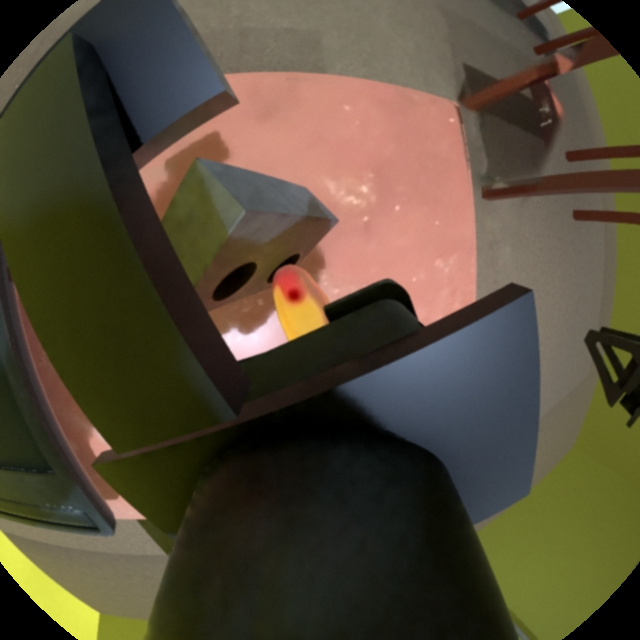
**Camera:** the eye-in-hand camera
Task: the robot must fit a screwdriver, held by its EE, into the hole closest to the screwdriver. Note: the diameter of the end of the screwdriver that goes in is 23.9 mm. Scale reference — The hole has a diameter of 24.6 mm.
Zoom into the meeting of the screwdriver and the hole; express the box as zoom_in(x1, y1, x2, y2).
zoom_in(240, 240, 350, 350)
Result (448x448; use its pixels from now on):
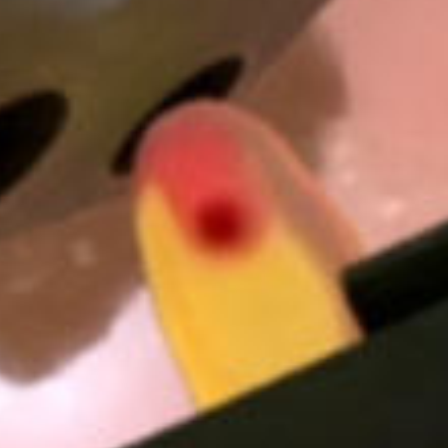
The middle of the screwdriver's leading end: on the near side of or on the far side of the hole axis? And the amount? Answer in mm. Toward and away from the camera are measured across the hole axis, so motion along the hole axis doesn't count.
Hard to tell from this view: somewhere between 10.0 mm to the near side and 0.0 mm. A closer look or another angle would help.
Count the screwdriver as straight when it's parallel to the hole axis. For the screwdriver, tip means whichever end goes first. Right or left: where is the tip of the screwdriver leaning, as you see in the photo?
right
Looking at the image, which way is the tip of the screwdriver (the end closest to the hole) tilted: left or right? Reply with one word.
right
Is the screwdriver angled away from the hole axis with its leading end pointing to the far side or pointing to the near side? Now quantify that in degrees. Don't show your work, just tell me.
far side, 9°
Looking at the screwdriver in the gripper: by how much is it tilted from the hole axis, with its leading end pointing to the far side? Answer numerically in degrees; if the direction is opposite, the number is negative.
9
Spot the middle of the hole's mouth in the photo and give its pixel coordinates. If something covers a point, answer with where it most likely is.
(178, 117)
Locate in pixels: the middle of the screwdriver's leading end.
(178, 116)
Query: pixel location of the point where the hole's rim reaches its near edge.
(162, 99)
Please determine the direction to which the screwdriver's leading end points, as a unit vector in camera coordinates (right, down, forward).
[-0.43, -0.88, 0.18]
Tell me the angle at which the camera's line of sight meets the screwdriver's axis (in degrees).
67°
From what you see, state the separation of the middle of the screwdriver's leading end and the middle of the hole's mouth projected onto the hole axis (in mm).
1.0 mm
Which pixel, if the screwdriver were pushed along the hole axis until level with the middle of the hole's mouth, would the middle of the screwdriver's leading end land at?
(174, 110)
